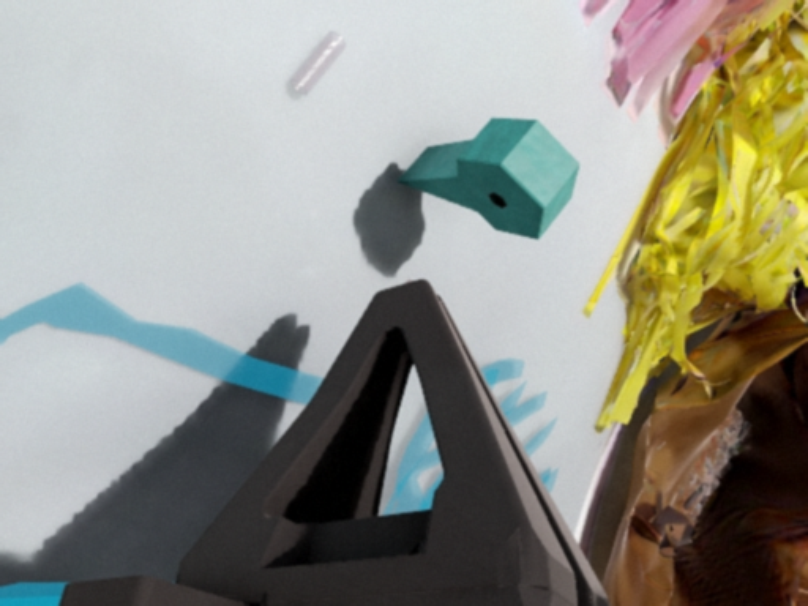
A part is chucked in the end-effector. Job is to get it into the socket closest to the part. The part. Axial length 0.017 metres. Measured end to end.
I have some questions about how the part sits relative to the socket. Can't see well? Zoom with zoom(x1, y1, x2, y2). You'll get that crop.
zoom(380, 130, 570, 320)
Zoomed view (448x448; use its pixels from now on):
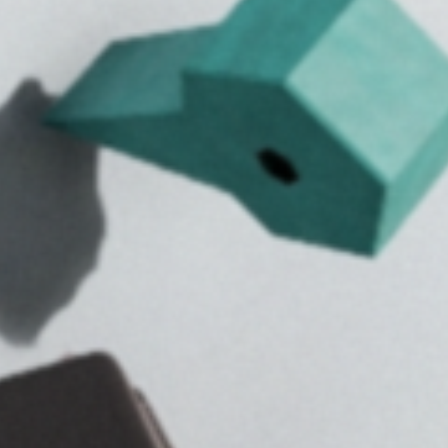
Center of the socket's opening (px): (277, 166)
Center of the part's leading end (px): (82, 366)
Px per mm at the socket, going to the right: 8.9
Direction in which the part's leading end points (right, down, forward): [0.73, -0.68, 0.06]
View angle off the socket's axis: 62°
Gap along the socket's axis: 33 mm
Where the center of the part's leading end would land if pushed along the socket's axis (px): (262, 151)
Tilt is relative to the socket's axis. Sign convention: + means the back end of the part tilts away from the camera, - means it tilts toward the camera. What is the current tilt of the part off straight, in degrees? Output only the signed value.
+12
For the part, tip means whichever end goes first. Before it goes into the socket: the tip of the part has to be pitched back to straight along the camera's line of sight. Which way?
Away from the lens
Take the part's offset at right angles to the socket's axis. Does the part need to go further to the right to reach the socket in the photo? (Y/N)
Y
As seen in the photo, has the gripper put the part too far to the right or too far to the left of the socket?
It has put it too far to the left.
